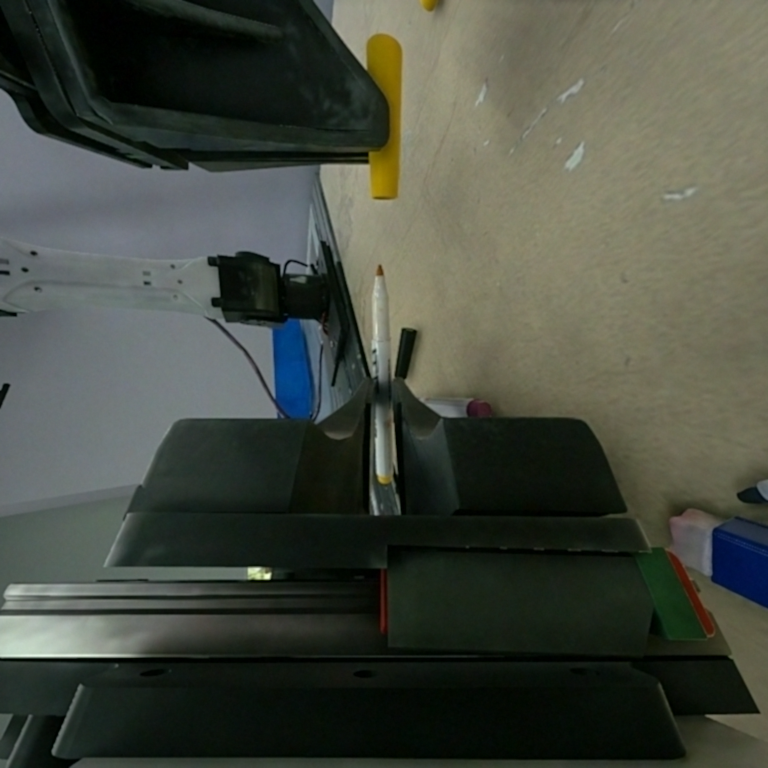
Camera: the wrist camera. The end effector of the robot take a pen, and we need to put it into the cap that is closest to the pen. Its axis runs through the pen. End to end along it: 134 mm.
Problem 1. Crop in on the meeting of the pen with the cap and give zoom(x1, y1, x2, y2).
zoom(290, 180, 450, 340)
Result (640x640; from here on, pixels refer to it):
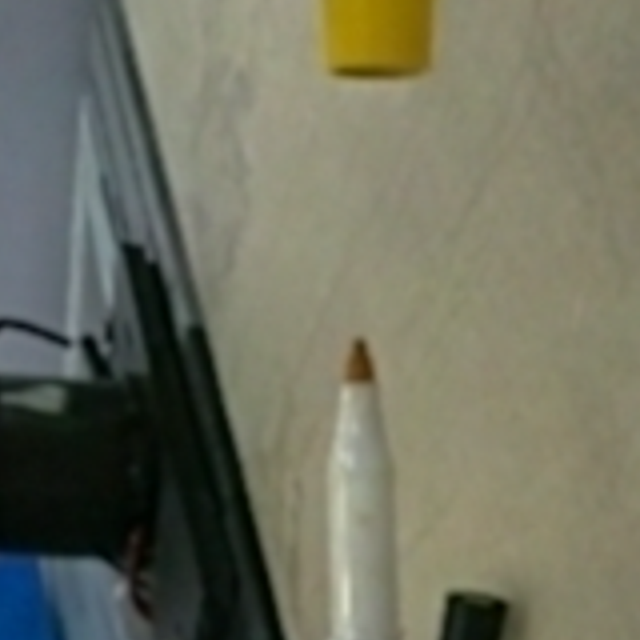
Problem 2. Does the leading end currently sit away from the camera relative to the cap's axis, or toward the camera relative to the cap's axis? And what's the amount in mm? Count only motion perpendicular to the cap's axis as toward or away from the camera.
Can't tell exactly from this view: somewhere between 5.0 mm toward and 8.0 mm away. I'd look again from closer, or from another side.
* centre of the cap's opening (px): (378, 73)
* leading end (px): (359, 337)
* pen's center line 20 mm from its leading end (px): (363, 521)
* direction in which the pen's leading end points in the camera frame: [-0.02, -0.87, -0.50]
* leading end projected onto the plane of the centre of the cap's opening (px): (356, 74)
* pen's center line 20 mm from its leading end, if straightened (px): (361, 522)
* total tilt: 2 degrees
